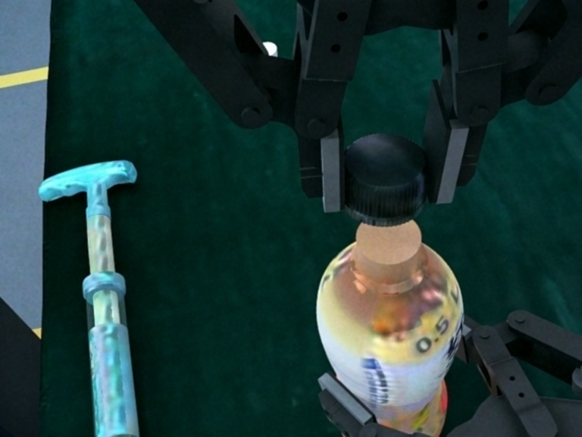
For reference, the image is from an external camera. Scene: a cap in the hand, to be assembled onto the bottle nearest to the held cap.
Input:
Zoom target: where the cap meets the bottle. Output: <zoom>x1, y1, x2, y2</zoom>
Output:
<zoom>280, 130, 480, 330</zoom>
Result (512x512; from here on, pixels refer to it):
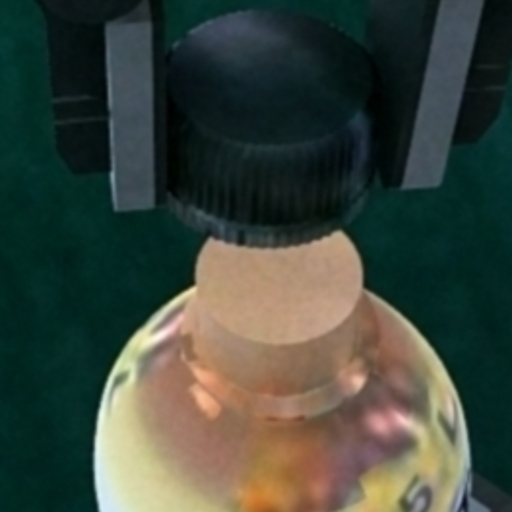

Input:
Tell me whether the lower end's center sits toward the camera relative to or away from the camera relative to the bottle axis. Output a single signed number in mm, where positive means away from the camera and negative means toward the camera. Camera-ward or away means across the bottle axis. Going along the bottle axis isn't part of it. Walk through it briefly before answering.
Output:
Lower end at (263, 169), bottle at (278, 274)
Gap along the axis ≈ 27.4 mm
Pushed straight on, it lands at (265, 281)
Its miss has a component of 7.5 px toward the camera
Scale that way ≈ 5.56 px/mm
Offset = 7.5 / 5.56 = 1.3 mm
So: -1.3

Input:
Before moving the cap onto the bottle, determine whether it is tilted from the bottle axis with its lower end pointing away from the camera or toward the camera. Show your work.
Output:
Lower end at (263, 169)
10 mm back along its center line: (266, 114)
If it were straight, that would be at (262, 122)
The difference has a component of 8.1 px away from the camera
At about 5.89 px/mm, that's 8.1 / 5.89 = 1.4 mm
Its top leans asin(1.4 / 10) = 8° that way, so its lower end points toward the camera
So: toward

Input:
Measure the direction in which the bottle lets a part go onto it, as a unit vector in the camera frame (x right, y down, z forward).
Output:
[0.12, 0.58, 0.80]

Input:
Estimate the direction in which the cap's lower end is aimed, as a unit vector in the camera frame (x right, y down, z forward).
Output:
[0.06, 0.69, 0.72]

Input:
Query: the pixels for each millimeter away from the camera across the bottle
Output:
5.5

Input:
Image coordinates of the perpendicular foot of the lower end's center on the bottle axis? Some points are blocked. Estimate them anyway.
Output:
(277, 160)
